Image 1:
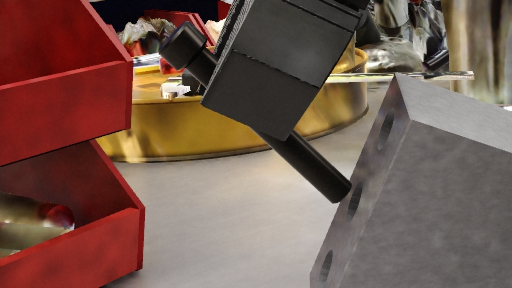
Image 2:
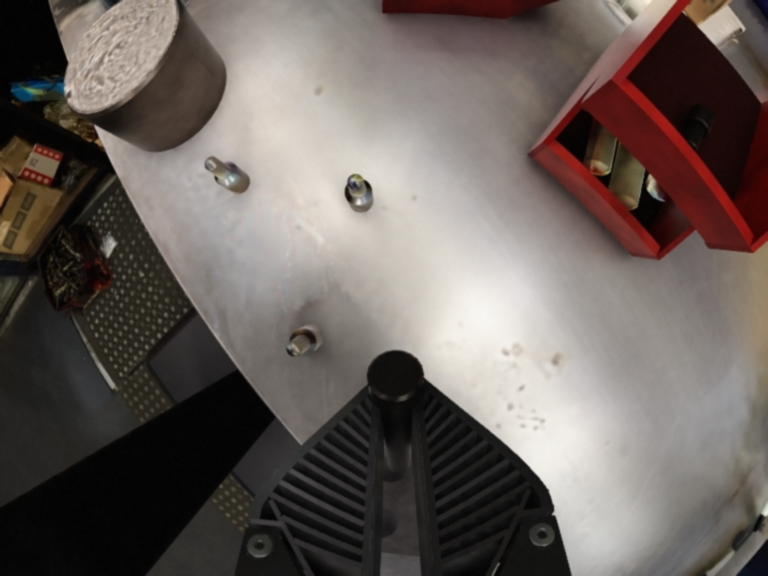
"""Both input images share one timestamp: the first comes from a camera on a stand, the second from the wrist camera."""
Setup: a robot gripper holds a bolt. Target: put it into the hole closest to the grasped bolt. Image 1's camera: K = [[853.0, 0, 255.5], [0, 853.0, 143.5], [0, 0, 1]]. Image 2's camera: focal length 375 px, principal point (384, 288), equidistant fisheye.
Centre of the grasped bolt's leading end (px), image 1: (342, 193)
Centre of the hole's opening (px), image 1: (354, 202)
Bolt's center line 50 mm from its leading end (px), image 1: (221, 81)
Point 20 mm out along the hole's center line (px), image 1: (290, 181)
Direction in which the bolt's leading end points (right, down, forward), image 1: [0.72, 0.66, 0.23]
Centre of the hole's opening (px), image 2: (390, 468)
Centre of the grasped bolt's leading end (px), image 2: (399, 463)
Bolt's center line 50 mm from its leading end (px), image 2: (396, 409)
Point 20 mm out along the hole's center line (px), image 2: (391, 431)
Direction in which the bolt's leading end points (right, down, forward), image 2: [0.05, 0.68, 0.73]
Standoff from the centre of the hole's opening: 3.5 mm
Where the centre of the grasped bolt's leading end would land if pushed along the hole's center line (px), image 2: (398, 469)
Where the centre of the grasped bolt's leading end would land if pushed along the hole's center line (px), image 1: (353, 197)

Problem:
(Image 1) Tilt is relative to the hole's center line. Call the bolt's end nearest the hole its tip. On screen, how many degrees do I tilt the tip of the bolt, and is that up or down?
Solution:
23°, up

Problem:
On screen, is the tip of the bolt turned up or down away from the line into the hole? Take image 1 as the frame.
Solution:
down

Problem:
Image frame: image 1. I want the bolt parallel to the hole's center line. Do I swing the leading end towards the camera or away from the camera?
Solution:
Towards

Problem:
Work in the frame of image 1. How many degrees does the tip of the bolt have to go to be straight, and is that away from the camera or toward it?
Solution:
11°, toward the camera

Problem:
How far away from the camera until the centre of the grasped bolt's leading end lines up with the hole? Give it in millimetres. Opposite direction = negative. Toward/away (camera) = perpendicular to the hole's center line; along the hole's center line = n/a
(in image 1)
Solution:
-3.1

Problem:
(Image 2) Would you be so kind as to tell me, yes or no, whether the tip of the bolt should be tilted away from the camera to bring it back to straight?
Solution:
No

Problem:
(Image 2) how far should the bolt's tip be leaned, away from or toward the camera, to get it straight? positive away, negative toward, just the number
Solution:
-25°
